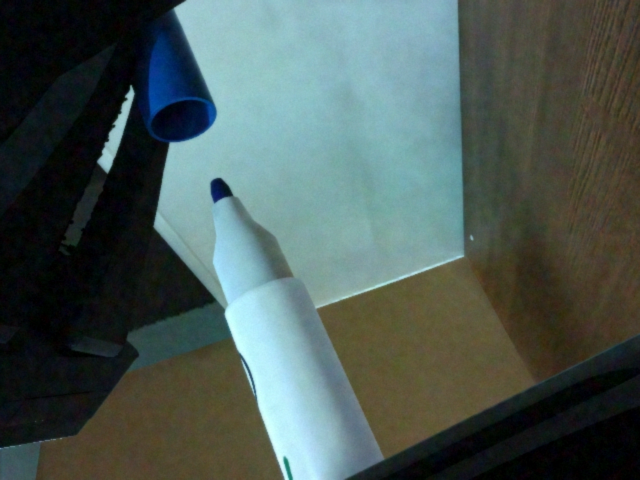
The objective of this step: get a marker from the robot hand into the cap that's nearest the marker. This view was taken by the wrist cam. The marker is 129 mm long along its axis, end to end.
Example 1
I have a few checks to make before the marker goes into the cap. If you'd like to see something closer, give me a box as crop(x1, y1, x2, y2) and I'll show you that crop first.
crop(40, 30, 320, 310)
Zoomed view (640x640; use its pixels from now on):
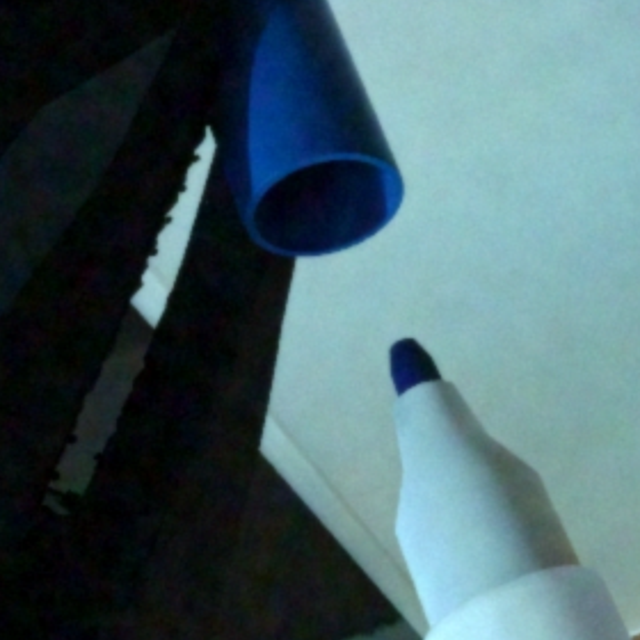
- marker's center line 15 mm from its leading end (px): [459, 482]
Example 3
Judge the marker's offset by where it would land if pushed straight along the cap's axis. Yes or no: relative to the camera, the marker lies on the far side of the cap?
No
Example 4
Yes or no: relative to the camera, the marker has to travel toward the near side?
No
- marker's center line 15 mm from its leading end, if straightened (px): [458, 488]
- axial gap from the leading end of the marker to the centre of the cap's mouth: 16.8 mm
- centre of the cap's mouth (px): [326, 207]
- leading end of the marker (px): [400, 340]
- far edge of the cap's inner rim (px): [341, 245]
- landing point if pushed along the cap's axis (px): [342, 189]
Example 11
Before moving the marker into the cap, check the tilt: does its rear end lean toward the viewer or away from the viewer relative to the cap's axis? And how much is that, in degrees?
4.5 deg toward
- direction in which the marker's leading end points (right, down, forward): [-0.40, -0.84, 0.38]
